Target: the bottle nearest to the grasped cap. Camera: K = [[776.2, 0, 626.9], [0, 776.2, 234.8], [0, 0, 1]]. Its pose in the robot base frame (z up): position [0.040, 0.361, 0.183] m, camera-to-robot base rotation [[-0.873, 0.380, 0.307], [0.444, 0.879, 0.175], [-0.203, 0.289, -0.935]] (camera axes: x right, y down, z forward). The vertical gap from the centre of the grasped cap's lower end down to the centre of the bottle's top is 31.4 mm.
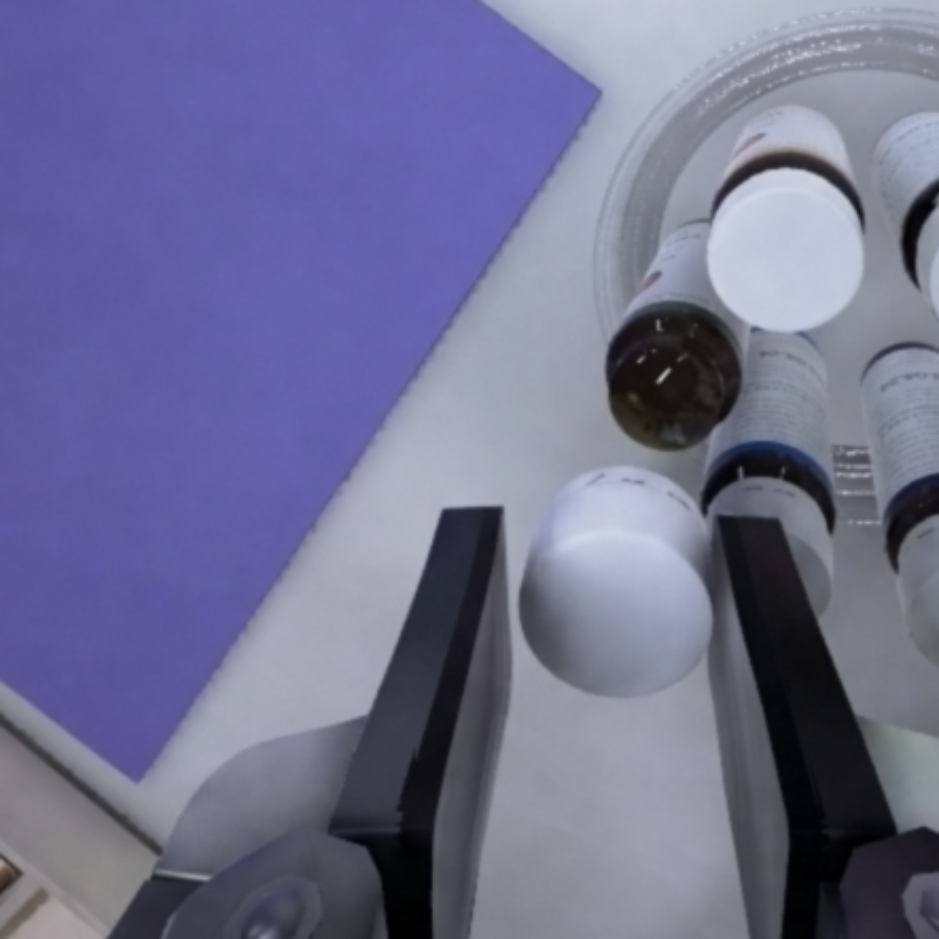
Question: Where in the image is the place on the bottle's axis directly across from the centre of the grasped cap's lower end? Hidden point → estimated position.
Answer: (622,526)
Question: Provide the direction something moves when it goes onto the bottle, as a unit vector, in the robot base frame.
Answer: [0.00, 0.00, -1.00]
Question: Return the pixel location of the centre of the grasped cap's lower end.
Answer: (624,540)
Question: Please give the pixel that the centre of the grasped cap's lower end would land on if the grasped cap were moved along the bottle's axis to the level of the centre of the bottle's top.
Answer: (664,412)
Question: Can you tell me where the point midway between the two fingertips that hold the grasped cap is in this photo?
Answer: (616,588)
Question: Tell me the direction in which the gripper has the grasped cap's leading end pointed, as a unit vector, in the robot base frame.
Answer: [0.14, -0.02, -0.99]
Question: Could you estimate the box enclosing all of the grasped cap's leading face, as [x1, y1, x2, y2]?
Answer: [542, 465, 707, 611]
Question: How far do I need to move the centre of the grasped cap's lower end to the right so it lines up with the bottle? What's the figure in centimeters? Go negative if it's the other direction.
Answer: -0.07
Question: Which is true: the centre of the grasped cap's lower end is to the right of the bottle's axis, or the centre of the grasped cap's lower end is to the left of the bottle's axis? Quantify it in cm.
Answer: 0.07 cm right
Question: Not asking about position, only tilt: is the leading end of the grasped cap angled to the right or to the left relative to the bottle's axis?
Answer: Left
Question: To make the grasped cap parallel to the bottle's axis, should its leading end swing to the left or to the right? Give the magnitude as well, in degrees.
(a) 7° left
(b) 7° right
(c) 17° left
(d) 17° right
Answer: b
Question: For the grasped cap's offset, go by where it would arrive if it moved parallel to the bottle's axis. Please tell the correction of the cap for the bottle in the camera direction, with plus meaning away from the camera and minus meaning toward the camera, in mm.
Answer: -1.8 mm
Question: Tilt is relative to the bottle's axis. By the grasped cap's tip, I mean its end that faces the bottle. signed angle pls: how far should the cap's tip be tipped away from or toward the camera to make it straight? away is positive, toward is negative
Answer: -5°
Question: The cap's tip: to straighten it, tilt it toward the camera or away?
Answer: Toward, by 5°.
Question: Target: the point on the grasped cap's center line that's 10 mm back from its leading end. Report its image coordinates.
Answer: (617,596)
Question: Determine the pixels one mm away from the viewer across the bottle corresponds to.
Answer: 5.5
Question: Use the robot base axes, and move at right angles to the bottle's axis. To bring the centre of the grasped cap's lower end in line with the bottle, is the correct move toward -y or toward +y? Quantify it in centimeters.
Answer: 0.18 cm -y
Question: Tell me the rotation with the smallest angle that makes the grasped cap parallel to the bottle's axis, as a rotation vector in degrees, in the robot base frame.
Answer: [1, 8, 0]
